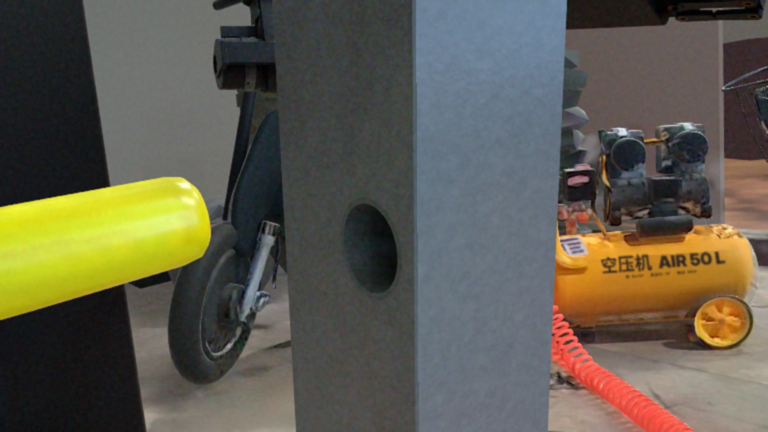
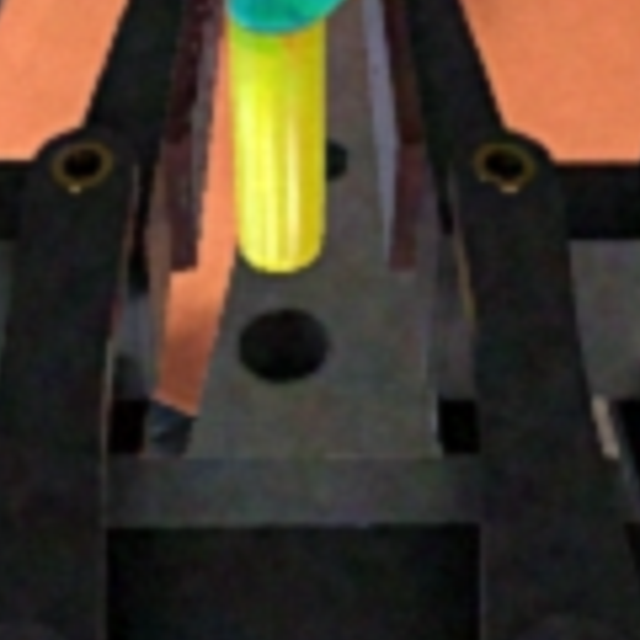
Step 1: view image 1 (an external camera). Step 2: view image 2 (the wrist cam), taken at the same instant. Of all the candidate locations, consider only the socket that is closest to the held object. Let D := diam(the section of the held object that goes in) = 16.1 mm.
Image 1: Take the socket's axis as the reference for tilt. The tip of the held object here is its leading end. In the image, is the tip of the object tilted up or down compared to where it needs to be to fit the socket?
up
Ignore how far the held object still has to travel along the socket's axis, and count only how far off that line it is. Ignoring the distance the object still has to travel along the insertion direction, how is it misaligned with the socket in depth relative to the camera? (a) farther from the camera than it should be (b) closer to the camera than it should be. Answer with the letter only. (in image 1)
b
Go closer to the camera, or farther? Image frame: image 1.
Farther.
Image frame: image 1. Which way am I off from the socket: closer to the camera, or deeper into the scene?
Closer to the camera.
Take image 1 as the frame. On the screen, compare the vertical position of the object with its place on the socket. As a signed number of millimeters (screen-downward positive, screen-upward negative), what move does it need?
+12.5 mm
